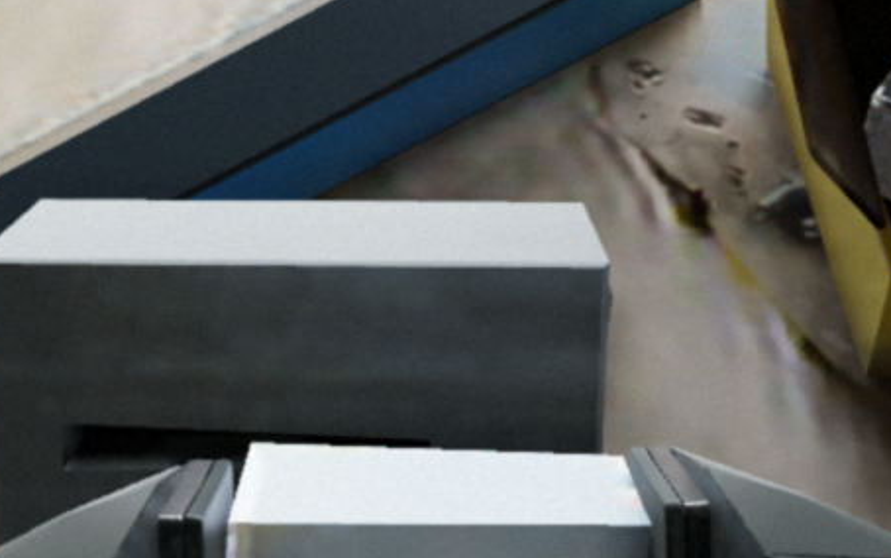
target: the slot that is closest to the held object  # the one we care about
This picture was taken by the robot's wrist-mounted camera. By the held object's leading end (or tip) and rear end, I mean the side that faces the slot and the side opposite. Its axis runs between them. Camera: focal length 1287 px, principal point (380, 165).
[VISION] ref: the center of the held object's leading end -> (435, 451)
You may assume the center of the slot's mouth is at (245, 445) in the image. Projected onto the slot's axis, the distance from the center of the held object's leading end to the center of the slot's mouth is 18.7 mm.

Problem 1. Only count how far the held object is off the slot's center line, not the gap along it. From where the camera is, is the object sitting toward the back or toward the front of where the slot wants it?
front
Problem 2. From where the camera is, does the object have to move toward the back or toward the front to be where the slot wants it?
back
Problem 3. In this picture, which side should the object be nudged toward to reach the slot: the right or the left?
It should be nudged toward the left.
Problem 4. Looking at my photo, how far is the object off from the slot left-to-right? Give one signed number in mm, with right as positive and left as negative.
+25.7 mm
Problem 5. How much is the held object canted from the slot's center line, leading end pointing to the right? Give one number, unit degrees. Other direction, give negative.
+1
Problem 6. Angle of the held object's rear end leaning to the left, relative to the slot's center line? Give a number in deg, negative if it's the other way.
+1
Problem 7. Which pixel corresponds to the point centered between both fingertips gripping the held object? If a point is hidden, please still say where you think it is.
(432, 547)
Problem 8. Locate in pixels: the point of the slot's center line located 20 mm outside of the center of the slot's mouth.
(223, 513)
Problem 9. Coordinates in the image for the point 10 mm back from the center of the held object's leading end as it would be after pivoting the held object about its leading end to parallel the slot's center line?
(436, 488)
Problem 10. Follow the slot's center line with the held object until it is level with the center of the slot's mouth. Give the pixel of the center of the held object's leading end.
(435, 392)
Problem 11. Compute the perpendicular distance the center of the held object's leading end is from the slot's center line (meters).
0.0285
